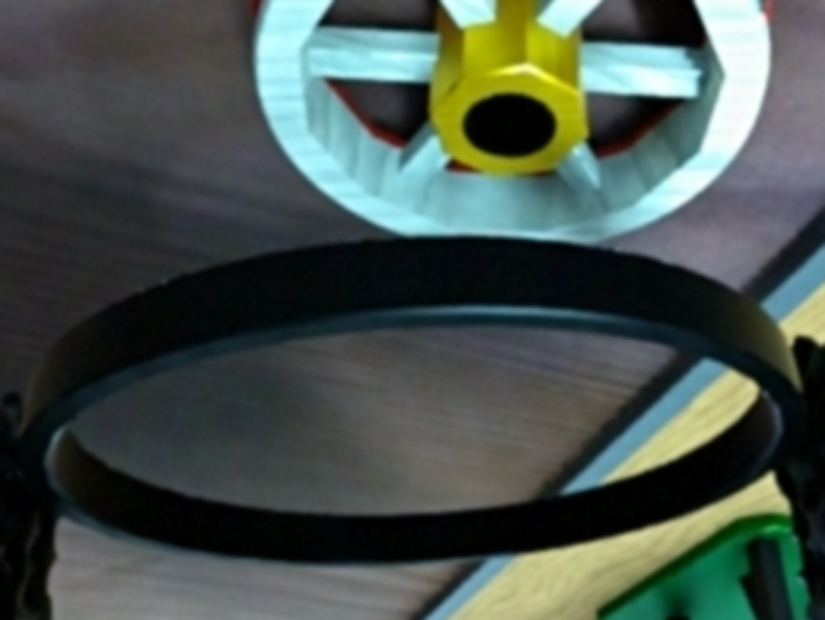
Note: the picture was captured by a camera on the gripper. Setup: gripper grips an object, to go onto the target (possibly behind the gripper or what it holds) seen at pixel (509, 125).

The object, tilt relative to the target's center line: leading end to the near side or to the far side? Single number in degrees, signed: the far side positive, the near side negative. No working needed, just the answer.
-6

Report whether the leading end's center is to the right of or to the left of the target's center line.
left

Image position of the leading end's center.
(424, 420)

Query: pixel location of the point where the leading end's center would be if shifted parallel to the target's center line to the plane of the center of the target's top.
(444, 131)

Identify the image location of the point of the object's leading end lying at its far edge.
(427, 517)

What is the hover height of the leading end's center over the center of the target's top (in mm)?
40

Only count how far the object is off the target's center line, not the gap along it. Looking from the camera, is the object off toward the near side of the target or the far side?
Far side

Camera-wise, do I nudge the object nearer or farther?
nearer

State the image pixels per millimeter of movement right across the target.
7.9

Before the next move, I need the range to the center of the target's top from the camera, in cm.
11.9 cm

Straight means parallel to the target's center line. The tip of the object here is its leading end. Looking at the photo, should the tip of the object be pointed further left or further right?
It should be pointed further right.

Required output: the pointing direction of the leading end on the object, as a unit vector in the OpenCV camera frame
[-0.07, -0.83, 0.56]

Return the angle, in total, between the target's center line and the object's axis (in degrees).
8
